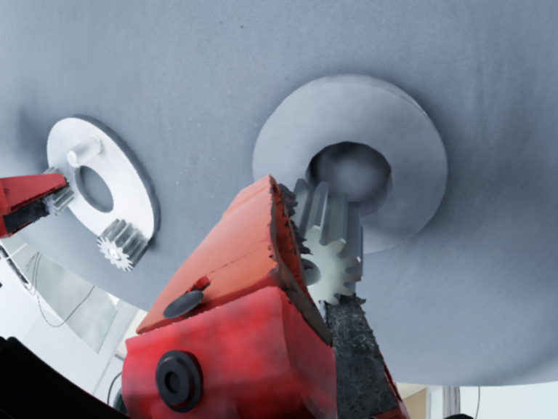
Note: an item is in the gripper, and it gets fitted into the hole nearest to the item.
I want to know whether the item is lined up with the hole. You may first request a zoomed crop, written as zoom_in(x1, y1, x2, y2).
zoom_in(220, 0, 510, 290)
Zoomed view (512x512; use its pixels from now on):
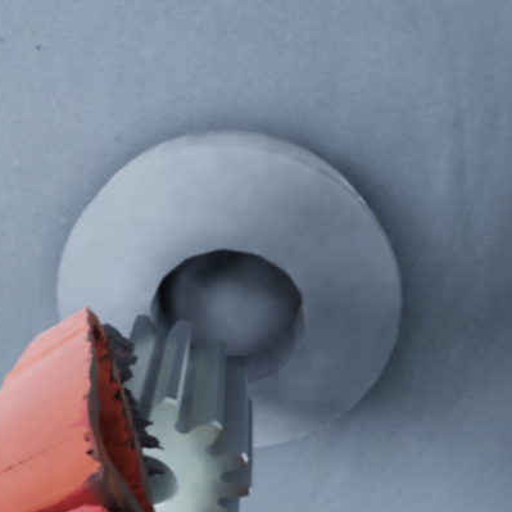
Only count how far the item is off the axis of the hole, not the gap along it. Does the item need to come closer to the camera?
Yes.
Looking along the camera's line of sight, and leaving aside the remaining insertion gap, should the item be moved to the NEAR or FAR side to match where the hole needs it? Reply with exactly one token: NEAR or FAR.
NEAR
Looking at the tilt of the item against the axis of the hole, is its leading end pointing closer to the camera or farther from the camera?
farther
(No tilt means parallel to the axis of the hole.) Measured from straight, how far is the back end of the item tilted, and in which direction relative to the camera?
2°, toward the camera
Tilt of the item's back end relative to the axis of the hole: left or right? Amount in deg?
1° right
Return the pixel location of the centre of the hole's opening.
(228, 323)
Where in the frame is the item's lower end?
(156, 397)
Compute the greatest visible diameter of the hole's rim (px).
157
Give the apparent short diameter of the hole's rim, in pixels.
135
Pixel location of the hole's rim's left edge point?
(149, 311)
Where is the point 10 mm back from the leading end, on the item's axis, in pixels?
(149, 427)
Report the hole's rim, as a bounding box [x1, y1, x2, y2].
[150, 249, 306, 385]
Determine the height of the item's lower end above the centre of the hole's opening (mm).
33.7
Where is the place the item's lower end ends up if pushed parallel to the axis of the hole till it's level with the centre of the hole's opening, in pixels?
(175, 318)
